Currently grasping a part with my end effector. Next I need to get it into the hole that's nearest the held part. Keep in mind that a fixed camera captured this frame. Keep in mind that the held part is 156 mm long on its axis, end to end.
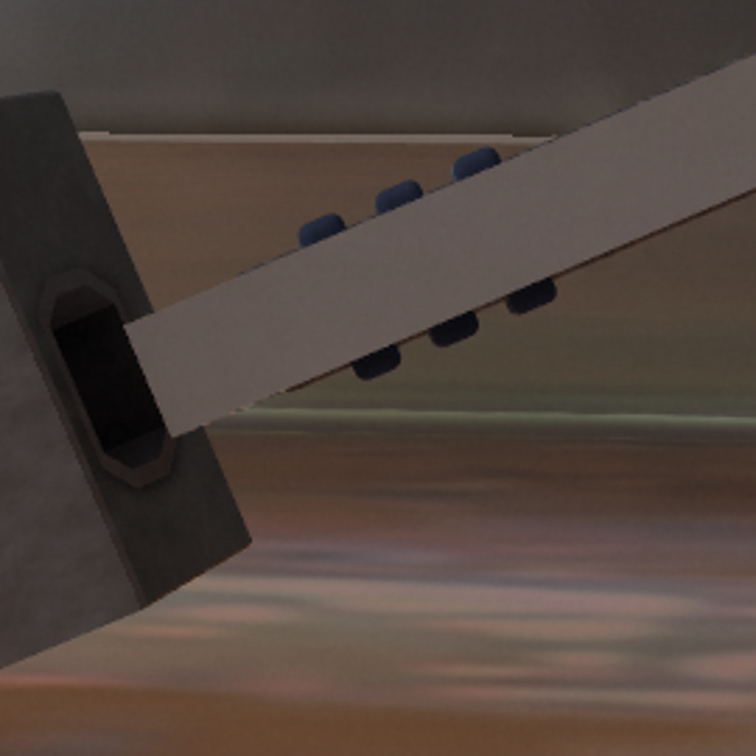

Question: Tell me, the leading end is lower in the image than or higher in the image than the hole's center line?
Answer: Lower
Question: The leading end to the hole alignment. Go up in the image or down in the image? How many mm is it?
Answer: 2 mm up
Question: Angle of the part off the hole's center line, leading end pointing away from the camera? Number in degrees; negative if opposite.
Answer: -13.8
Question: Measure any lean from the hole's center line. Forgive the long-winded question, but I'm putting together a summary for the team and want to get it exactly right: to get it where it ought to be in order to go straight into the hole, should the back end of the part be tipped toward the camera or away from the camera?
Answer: Toward
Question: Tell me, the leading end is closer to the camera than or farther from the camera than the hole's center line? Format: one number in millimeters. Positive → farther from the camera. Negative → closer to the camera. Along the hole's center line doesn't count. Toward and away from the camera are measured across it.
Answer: 0
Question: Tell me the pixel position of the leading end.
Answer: (151, 382)
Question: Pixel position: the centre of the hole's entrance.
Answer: (109, 376)
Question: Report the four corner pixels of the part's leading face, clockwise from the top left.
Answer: (123, 325), (132, 329), (178, 436), (171, 438)
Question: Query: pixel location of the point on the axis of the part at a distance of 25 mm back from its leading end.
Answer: (426, 264)
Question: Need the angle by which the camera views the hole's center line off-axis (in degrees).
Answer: 74.1
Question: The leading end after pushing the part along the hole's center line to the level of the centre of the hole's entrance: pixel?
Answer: (116, 397)
